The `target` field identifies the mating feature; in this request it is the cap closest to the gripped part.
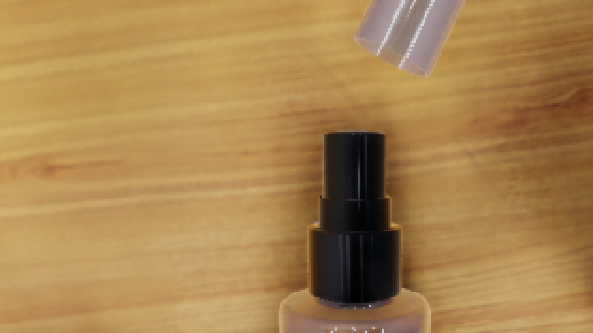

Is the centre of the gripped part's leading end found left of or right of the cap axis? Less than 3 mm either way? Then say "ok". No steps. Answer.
ok

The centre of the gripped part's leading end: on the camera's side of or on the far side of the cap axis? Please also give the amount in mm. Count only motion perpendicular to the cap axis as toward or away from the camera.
Hard to tell from this view: probably between 8.0 mm to the camera's side and 4.0 mm to the far side. I'd look again from closer, or from another side.

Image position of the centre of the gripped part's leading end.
(354, 131)

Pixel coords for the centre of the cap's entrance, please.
(391, 57)

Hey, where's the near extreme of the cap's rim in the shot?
(394, 52)

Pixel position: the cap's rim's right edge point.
(425, 75)

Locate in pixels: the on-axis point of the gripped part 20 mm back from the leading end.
(354, 219)

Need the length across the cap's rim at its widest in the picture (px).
77

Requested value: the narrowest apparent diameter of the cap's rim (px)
12

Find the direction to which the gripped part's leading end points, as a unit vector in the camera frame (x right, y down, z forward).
[0.00, -0.98, -0.22]

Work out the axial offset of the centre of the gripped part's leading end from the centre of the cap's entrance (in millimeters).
18.7

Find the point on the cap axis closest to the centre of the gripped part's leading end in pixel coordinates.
(355, 132)

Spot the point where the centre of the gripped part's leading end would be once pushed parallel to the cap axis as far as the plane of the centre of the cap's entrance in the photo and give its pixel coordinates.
(391, 54)

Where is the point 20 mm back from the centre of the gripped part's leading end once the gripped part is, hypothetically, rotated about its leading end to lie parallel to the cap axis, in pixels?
(317, 210)
